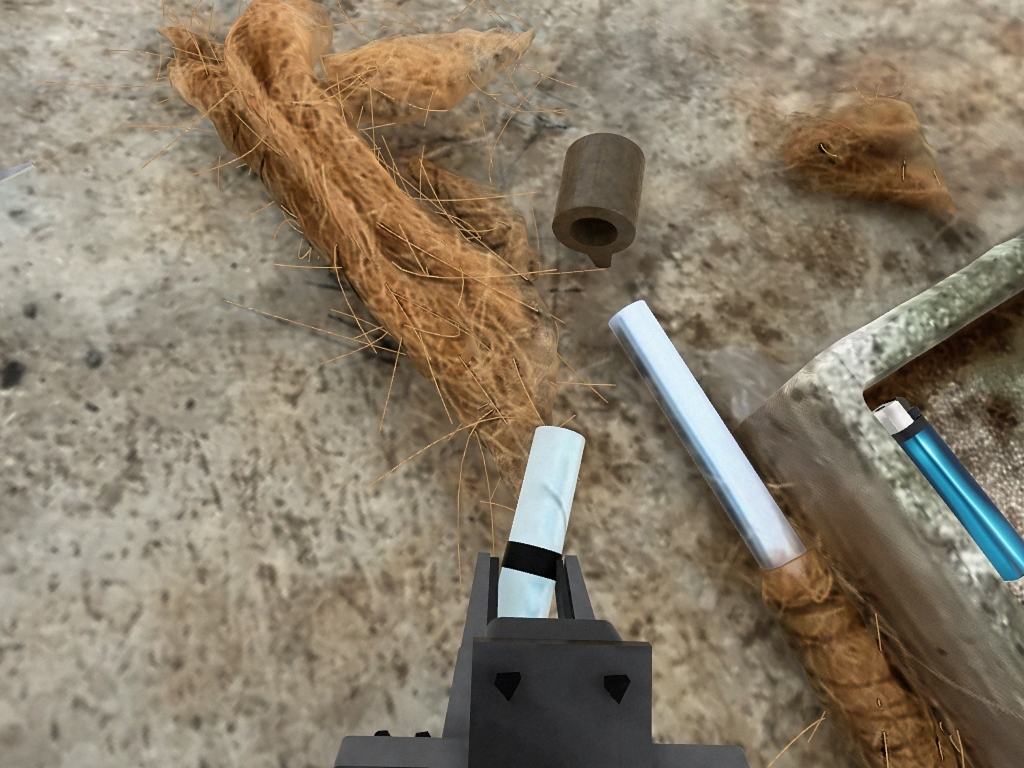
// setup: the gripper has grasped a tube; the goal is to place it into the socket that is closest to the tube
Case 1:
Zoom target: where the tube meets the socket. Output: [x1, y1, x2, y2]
[320, 190, 840, 710]
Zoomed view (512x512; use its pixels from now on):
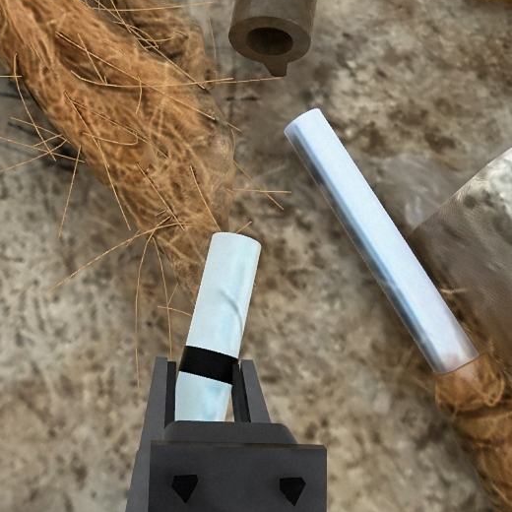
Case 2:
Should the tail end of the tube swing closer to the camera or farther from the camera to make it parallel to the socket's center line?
farther
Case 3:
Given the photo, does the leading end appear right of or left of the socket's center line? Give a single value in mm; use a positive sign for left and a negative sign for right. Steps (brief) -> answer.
Leading end at [236, 240], socket at [269, 41]
Gap along the axis ≈ 91.5 mm
Pushed straight in, it lands at [270, 36]
Its miss has a component of 0.3 px right
Scale that way ≈ 2.31 px/mm
Offset = 0.3 / 2.31 = 0.1 mm
Answer: -0.1
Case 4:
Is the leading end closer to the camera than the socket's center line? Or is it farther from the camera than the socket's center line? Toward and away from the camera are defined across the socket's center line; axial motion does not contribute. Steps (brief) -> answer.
Leading end at [236, 240], socket at [269, 41]
Gap along the axis ≈ 91.5 mm
Pushed straight in, it lands at [270, 36]
Its miss has a component of 5.3 px closer to the camera
Scale that way ≈ 1.35 px/mm
Offset = 5.3 / 1.35 = 3.9 mm
Answer: closer
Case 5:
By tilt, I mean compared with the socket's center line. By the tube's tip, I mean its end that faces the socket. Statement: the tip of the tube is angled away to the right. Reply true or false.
true
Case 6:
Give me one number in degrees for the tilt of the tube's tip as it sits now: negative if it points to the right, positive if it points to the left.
-3°
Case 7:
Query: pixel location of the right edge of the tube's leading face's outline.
[261, 246]
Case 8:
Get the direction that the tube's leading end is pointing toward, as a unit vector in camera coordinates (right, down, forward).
[0.24, -0.91, 0.34]
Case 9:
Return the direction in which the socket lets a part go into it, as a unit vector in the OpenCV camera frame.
[0.18, -0.94, 0.30]
